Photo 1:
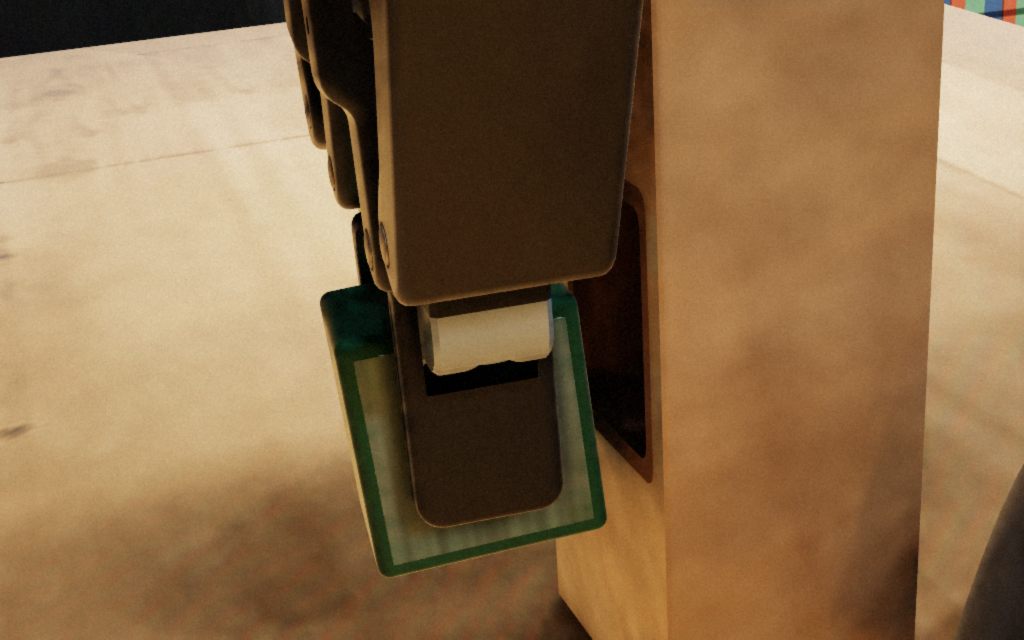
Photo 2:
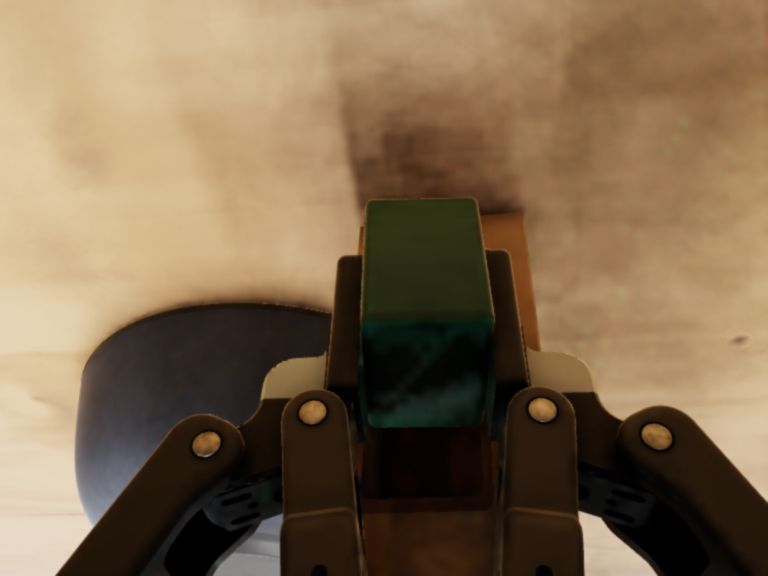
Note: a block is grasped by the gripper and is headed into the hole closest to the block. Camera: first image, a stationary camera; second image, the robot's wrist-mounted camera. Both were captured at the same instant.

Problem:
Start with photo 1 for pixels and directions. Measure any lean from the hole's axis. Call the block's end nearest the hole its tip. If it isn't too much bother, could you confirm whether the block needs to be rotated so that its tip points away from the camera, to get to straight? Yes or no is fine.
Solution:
Yes

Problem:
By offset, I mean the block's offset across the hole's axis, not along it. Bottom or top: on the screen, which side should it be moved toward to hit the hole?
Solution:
top

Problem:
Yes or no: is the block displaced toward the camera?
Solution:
No

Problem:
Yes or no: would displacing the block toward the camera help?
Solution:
Yes

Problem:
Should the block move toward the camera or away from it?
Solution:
toward
